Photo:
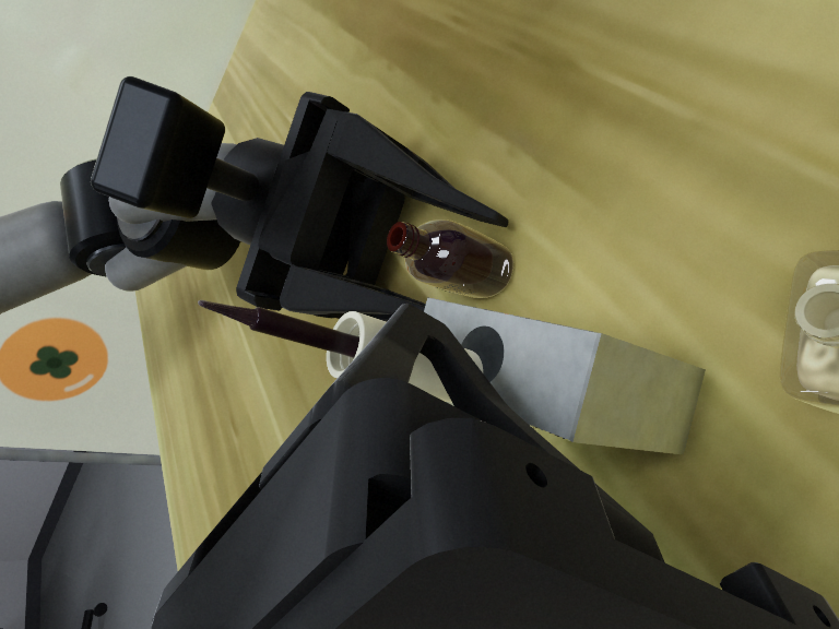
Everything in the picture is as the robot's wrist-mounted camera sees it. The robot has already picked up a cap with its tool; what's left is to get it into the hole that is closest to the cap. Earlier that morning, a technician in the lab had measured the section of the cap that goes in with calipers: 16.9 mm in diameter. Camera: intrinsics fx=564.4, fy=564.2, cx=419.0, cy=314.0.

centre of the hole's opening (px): (480, 355)
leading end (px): (464, 377)
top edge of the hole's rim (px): (486, 326)
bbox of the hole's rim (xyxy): [458, 325, 503, 386]
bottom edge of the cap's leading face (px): (457, 404)
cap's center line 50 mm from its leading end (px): (310, 335)
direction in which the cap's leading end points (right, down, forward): [0.77, 0.26, 0.58]
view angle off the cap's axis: 48 degrees
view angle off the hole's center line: 43 degrees
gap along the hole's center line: 1.6 mm
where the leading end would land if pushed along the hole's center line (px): (467, 377)
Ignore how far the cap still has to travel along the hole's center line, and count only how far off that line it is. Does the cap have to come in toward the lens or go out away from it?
in
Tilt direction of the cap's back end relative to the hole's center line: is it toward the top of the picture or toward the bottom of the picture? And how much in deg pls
up, 3 degrees
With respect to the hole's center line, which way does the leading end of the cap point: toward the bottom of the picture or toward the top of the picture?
down
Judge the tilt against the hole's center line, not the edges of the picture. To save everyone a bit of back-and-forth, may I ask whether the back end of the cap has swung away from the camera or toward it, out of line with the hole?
Away
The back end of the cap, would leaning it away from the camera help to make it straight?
No
